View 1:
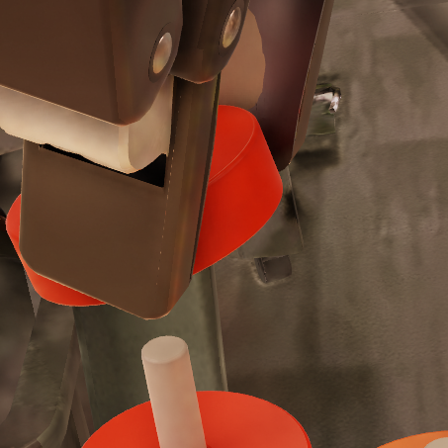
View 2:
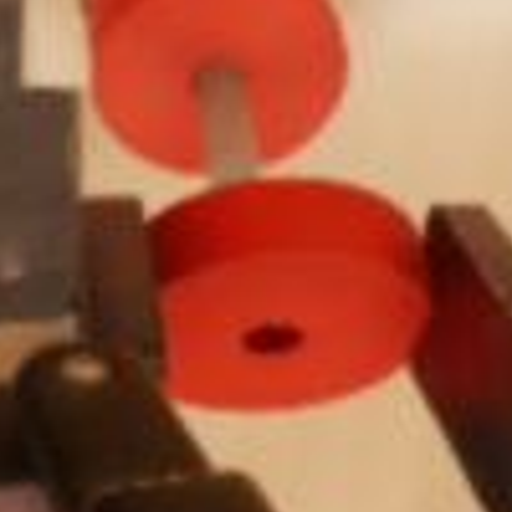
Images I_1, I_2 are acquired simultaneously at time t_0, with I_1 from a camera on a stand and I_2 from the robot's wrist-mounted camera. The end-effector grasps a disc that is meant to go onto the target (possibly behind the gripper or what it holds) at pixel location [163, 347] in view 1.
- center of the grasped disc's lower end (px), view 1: [156, 234]
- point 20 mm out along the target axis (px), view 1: [140, 230]
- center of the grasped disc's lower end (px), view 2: [268, 266]
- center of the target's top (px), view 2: [234, 176]
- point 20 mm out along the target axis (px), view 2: [252, 283]
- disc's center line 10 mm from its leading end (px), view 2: [277, 339]
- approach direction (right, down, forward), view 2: [-0.04, -0.63, 0.78]
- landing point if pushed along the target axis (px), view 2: [248, 157]
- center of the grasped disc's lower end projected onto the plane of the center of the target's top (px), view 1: [179, 356]

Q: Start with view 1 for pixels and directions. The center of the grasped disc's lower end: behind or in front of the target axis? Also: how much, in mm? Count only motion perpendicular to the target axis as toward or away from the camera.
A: 3.0 mm in front

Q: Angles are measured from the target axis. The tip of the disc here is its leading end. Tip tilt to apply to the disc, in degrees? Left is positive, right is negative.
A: +12°

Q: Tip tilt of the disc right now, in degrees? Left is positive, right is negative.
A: -12°

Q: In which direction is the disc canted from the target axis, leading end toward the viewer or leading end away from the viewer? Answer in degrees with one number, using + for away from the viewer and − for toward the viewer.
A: -7

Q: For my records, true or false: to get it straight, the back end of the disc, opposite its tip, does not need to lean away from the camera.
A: True

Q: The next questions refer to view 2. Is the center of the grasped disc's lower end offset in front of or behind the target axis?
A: in front

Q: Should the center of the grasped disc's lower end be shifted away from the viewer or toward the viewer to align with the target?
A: away
